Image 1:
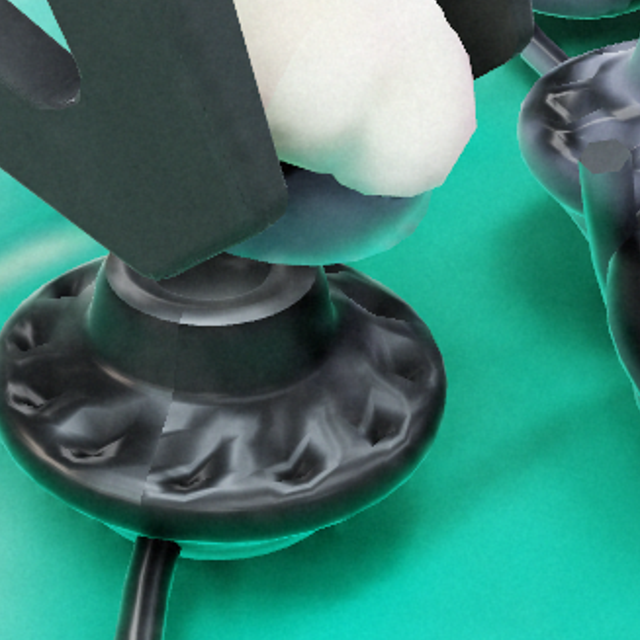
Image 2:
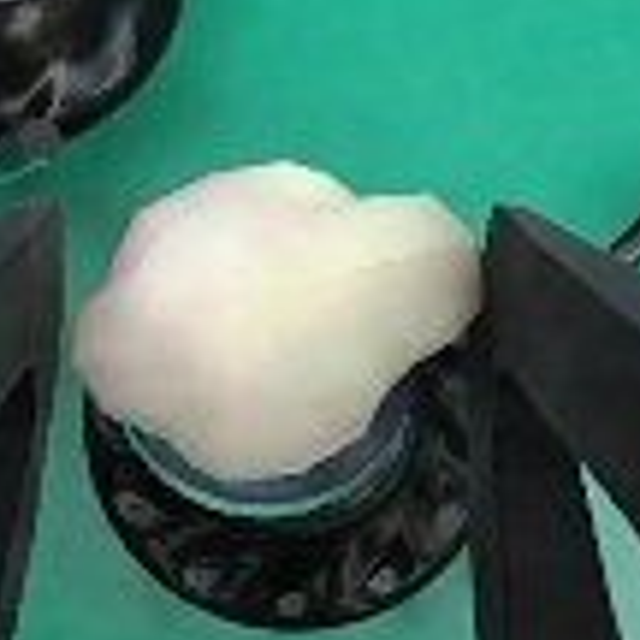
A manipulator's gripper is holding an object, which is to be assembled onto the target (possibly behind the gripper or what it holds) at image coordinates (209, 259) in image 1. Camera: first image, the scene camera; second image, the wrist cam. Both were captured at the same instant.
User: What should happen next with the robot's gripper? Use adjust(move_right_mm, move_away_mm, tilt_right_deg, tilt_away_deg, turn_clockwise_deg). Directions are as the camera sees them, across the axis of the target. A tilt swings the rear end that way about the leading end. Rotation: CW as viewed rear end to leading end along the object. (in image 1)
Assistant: adjust(-5.2, -1.4, -9, 6, 0)
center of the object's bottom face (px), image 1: (274, 169)
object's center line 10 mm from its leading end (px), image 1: (299, 67)
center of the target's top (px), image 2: (304, 414)
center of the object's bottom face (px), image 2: (262, 365)
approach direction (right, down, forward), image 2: [-0.04, 0.11, 0.99]
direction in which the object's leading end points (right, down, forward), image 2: [-0.03, 0.29, 0.96]
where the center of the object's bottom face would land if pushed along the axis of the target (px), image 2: (259, 372)
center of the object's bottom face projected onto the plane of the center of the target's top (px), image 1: (272, 251)
